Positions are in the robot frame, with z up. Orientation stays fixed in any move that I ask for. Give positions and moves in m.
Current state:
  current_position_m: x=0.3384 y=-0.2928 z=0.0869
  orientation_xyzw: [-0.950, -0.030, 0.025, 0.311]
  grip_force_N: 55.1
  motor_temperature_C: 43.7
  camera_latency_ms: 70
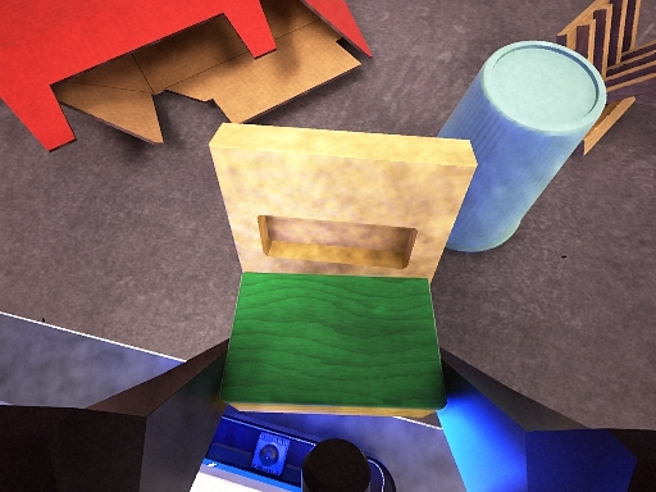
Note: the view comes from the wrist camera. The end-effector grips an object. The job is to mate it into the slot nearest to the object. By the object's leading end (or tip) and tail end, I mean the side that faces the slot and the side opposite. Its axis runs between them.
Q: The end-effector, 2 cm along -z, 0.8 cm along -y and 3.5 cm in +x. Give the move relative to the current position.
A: x=0.0350 y=-0.0080 z=-0.0200
